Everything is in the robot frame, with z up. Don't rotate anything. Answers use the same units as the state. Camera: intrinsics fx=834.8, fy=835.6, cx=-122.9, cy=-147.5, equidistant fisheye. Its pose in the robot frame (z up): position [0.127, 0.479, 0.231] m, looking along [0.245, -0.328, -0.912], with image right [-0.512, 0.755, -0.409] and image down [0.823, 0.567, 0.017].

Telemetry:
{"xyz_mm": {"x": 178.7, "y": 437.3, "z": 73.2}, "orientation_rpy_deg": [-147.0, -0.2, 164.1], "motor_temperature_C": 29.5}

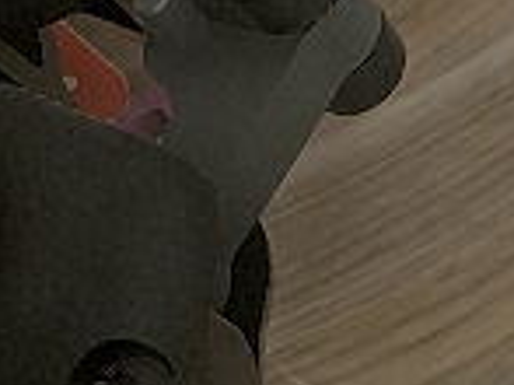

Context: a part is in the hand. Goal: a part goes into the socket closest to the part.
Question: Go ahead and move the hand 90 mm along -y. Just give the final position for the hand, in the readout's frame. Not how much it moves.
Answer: {"x": 178.7, "y": 347.3, "z": 73.2}
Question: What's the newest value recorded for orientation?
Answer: [-147.0, -0.2, 164.1]
